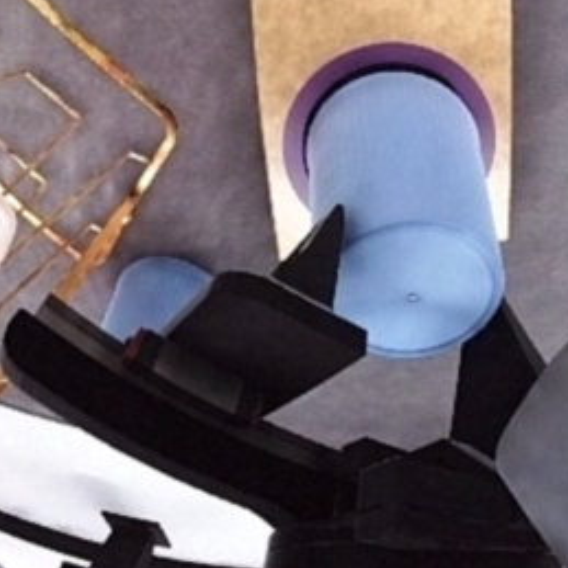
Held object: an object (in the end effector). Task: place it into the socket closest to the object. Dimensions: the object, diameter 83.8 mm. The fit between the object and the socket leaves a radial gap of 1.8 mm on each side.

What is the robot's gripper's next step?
Swing the object's rear end 4 degrees to the right and 3 degrees toward the viewer, pivoting on its leading end. Then slide it straight in.

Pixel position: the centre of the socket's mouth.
[391, 149]

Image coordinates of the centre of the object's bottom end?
[393, 154]

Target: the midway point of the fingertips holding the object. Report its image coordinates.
[415, 254]

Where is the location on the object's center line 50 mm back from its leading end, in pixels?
[400, 206]

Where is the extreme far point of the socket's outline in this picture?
[414, 223]

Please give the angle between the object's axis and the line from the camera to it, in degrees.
25 degrees

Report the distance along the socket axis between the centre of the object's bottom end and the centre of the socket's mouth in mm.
Hard to tell from this far: probably 0 to 21 mm. A closer look would help.

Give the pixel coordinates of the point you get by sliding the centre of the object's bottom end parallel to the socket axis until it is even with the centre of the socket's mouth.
[392, 151]
